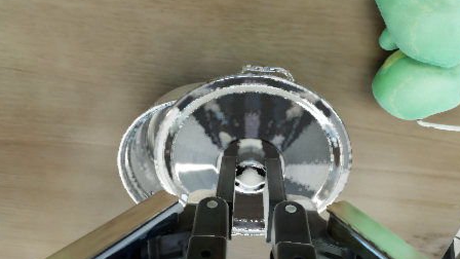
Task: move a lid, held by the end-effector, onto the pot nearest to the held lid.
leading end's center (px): (250, 162)
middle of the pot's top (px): (207, 176)
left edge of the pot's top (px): (117, 164)
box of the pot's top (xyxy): [117, 97, 299, 236]
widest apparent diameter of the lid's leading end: 197 px
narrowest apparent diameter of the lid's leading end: 160 px
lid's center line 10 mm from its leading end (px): (250, 175)
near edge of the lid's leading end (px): (265, 72)
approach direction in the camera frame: [0.08, -0.53, 0.85]
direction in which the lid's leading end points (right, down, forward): [0.07, -0.48, 0.87]
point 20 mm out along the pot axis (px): (201, 203)
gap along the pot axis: 5.4 mm
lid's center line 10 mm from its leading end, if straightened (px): (250, 175)
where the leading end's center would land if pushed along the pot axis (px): (250, 155)
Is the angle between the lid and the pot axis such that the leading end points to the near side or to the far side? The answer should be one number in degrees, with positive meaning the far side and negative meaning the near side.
3
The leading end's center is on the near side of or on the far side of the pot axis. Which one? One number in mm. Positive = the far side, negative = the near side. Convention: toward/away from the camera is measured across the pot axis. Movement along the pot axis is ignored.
-17.9
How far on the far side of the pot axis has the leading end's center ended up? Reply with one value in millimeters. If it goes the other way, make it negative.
-17.9
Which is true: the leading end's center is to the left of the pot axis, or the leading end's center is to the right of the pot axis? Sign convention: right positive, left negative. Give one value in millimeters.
22.1
